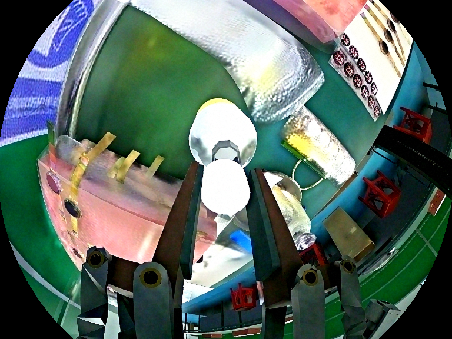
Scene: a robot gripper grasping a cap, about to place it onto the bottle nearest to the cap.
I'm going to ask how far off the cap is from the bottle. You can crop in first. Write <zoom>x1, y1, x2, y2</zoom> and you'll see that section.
<zoom>180, 150, 280, 250</zoom>
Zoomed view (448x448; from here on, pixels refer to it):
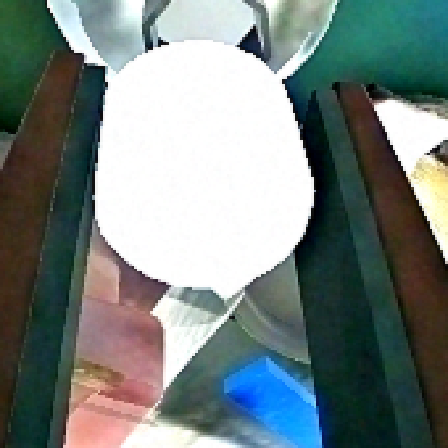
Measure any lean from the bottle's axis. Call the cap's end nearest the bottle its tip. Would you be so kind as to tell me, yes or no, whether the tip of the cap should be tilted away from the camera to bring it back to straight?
Yes
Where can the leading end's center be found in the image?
[195, 126]
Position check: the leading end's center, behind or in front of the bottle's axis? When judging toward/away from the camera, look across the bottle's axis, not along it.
behind
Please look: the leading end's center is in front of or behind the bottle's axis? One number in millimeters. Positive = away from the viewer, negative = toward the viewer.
+2.3
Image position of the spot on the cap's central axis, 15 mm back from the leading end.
[198, 194]
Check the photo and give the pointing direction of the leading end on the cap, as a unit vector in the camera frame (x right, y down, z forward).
[-0.04, -0.54, 0.84]
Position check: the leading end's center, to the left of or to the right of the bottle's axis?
left
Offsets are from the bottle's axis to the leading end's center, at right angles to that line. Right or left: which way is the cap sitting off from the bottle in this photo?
left
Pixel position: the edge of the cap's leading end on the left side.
[99, 133]
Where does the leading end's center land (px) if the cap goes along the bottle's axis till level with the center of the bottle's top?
[191, 55]
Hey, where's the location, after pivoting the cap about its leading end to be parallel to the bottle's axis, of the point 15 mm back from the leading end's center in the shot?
[199, 186]
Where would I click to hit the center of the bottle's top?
[206, 41]
